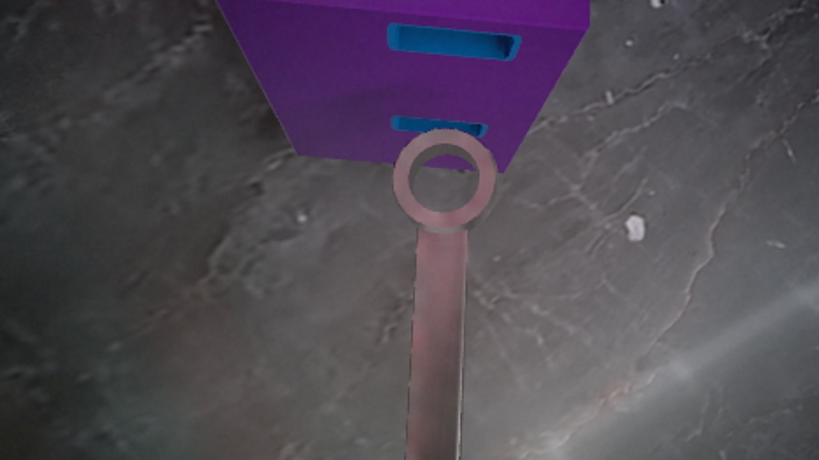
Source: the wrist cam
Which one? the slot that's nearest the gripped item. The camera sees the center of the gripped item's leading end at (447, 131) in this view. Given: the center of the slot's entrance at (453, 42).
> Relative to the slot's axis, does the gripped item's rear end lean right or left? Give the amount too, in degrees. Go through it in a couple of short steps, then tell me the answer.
Leading end at (447, 131)
30 mm back along its center line: (439, 317)
If it were straight, that would be at (433, 317)
The difference has a component of 6.2 px right
At about 6.48 px/mm, that's 6.2 / 6.48 = 1.0 mm
Its rear end leans asin(1.0 / 30) = 2° that way, so its leading end points left
So: right, 2°
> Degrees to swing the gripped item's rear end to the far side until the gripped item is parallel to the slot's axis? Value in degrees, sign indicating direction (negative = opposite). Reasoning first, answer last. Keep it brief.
If it were straight, the gripped item would be seen about 71° from end-on
It's seen about 71° from end-on
Its rear end leans 71 - 71 = 0°
So: 0
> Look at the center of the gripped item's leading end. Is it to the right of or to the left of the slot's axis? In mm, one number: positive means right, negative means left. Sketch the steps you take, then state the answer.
Leading end at (447, 131), slot at (453, 42)
Gap along the axis ≈ 14.6 mm
Pushed straight in, it lands at (453, 47)
Its miss has a component of 0.9 px right
Scale that way ≈ 6.06 px/mm
Offset = 0.9 / 6.06 = 0.1 mm
So: 0.1
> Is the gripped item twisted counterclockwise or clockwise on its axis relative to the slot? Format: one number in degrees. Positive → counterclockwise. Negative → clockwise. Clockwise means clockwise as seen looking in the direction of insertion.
9
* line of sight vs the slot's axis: 64°
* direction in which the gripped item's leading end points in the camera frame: [0.04, -0.98, 0.17]
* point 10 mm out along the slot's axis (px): (448, 100)
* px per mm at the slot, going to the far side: 2.8
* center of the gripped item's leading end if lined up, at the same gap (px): (446, 128)
